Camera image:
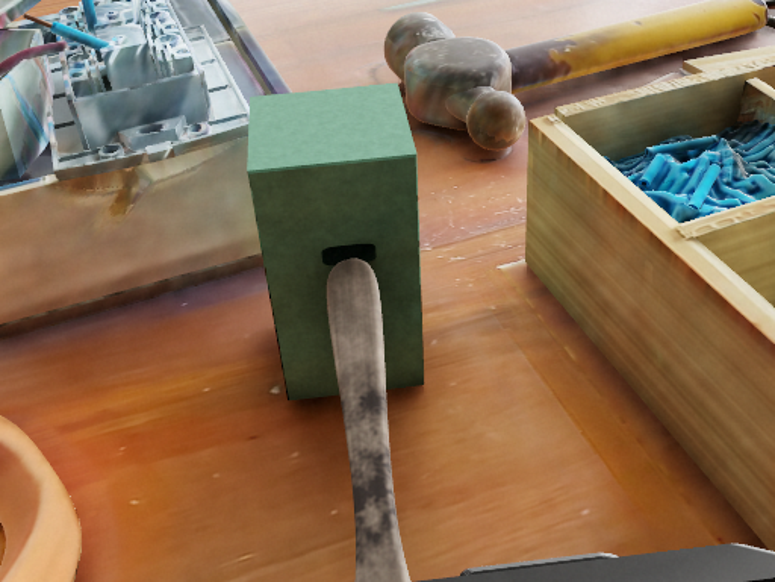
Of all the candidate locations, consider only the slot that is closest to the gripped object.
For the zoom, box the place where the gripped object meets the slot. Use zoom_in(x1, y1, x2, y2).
zoom_in(210, 110, 450, 350)
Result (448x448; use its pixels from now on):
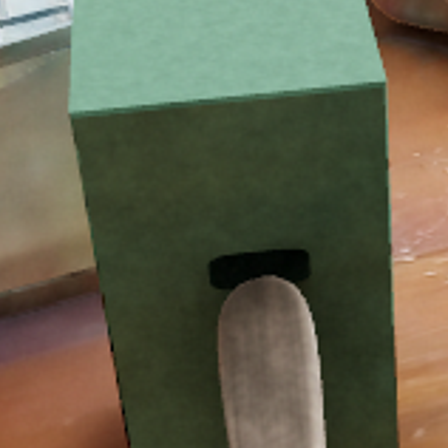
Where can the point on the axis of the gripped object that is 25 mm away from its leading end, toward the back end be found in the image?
(274, 417)
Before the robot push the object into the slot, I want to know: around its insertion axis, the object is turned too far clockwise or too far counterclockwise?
Too far counterclockwise
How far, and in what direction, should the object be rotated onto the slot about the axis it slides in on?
10 degrees clockwise
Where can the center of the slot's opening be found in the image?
(259, 269)
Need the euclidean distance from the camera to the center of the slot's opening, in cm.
23.6 cm
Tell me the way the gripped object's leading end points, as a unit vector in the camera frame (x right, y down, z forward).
[-0.10, -0.73, 0.68]
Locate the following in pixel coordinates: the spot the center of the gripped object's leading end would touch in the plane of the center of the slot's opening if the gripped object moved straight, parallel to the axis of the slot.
(258, 269)
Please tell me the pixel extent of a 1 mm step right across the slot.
6.8
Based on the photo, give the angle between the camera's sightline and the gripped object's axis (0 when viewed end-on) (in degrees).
45°
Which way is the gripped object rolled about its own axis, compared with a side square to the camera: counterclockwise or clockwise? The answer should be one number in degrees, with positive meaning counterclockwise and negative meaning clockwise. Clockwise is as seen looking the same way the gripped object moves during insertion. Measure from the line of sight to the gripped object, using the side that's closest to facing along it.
10
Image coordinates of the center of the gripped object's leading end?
(260, 286)
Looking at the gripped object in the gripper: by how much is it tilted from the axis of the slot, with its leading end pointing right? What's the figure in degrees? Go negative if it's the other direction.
1
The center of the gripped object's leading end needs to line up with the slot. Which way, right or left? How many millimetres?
0 mm
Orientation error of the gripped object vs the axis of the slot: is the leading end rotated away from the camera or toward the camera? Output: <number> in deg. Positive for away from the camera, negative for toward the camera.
-8
